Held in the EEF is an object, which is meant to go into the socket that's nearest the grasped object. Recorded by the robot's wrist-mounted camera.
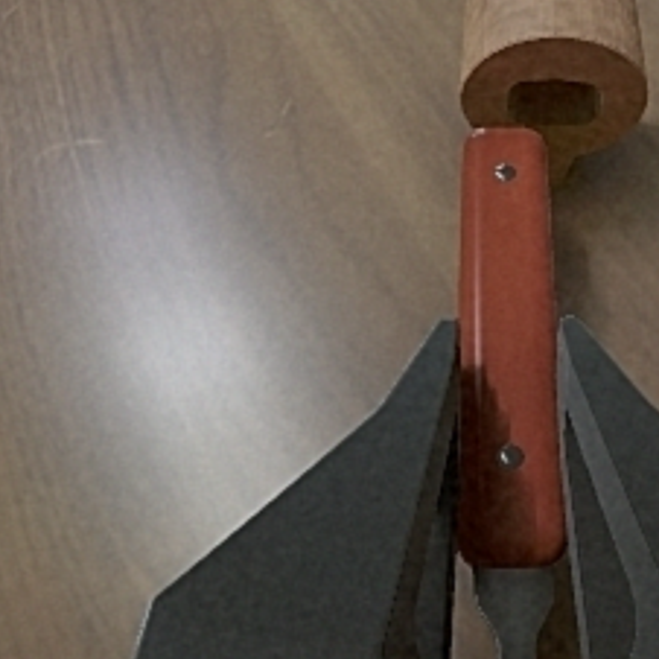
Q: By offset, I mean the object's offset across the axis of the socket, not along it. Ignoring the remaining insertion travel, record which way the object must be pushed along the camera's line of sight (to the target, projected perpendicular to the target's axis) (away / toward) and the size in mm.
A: Toward, 3.2 mm
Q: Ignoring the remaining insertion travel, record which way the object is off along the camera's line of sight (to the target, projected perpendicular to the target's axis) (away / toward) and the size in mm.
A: Away, 3.2 mm
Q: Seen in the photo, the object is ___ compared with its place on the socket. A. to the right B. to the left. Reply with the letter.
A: B
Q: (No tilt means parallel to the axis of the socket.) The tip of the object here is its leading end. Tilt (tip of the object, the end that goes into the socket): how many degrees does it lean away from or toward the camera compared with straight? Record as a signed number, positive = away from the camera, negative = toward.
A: 3°
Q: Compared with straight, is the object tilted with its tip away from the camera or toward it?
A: It's tilted with its tip away from the camera.
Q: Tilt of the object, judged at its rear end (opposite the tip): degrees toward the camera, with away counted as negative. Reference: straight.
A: 3°
